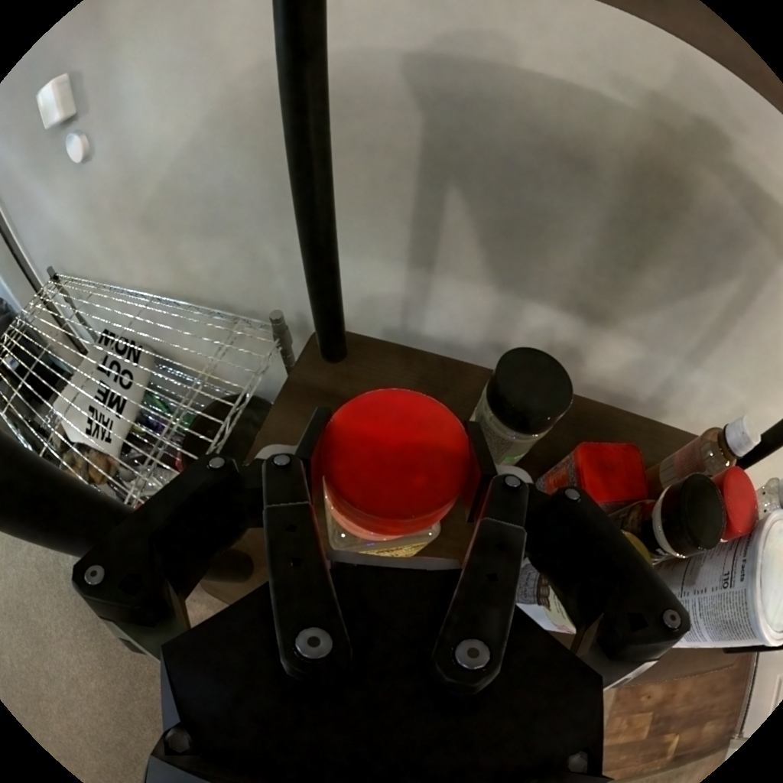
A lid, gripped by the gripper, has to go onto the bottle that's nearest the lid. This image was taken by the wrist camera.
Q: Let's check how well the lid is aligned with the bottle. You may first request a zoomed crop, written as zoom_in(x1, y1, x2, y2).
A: zoom_in(300, 400, 510, 610)
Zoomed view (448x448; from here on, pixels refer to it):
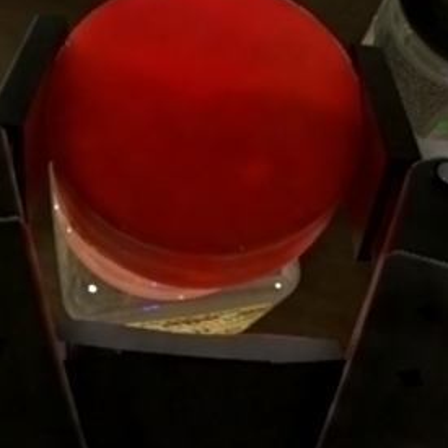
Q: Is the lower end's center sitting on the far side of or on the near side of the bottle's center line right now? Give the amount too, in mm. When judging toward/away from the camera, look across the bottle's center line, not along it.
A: Near side, 0.3 mm
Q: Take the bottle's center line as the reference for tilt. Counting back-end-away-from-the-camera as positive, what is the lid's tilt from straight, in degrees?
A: 8 degrees
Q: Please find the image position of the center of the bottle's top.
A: [170, 182]
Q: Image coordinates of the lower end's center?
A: [199, 150]
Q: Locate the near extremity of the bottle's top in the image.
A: [158, 299]
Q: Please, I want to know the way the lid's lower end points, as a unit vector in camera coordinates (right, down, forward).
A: [-0.07, 0.64, 0.76]
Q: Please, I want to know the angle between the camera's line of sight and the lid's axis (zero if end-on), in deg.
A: 27 deg
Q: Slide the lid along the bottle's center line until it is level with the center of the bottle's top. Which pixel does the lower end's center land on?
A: [194, 185]
